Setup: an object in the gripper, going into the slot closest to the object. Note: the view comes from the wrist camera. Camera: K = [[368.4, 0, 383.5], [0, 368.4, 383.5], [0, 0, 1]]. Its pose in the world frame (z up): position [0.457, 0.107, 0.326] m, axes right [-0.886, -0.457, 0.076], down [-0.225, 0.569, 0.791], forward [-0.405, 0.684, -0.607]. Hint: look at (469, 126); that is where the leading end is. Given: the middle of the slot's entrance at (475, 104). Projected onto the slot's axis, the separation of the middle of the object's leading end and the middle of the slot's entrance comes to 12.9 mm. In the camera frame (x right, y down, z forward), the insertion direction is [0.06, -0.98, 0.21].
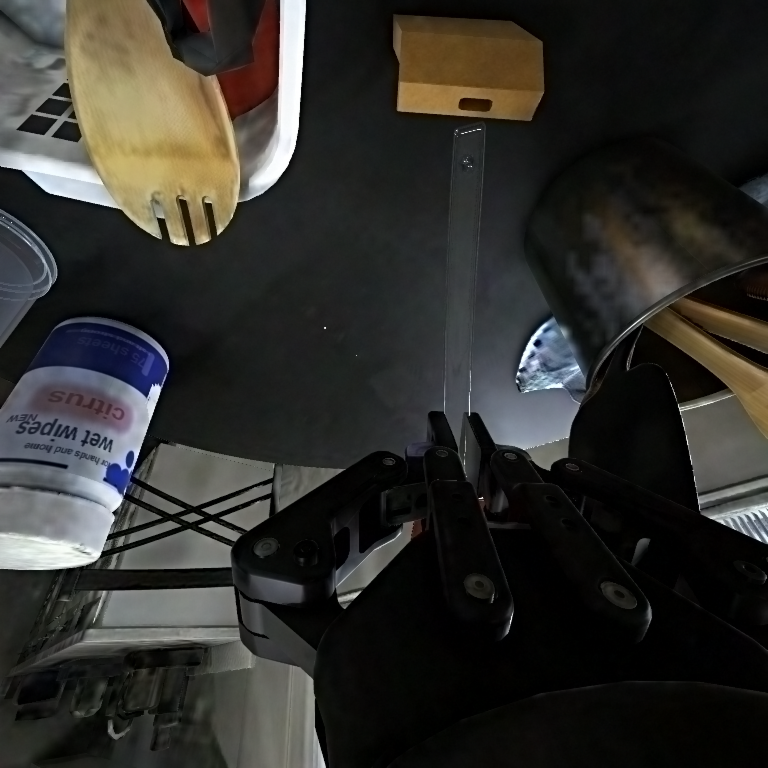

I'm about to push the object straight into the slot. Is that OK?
Not yet. Swing the object's back end 5° to the near side, pivoting on its leading end. Roll it 23° clockwise, as seen from its back end. Shift the object 2.5 mm right. Then slide it straight in.
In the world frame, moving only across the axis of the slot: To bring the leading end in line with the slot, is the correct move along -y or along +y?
-y
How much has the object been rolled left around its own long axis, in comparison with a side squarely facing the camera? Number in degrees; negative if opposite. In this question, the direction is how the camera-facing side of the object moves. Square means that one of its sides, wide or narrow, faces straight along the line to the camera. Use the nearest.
11
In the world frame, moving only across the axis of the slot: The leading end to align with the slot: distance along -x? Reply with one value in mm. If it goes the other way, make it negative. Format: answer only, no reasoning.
1.9
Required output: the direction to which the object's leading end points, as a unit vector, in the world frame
[0.12, -0.51, -0.85]
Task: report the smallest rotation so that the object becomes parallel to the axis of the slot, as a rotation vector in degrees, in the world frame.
[5, 2, -1]
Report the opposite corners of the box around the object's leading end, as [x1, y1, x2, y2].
[454, 119, 485, 133]
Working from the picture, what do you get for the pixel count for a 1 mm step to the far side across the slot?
1.8
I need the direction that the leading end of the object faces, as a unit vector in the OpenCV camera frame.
[0.06, -0.99, 0.12]
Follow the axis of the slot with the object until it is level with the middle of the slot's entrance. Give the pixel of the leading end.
(470, 105)
